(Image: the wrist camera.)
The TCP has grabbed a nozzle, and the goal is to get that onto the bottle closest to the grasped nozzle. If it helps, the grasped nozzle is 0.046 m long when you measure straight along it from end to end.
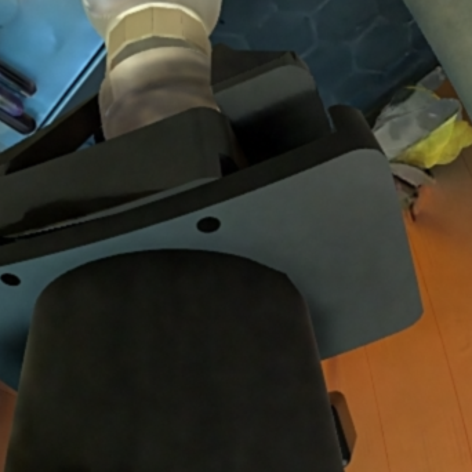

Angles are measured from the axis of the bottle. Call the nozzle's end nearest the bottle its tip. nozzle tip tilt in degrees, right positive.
-5
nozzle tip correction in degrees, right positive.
5
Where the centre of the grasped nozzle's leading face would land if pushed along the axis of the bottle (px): x=160, y=74
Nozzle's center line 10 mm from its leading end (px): x=164, y=112
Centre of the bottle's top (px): x=159, y=74
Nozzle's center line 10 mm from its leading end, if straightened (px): x=161, y=112
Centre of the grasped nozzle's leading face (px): x=161, y=90
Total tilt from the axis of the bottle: 5°
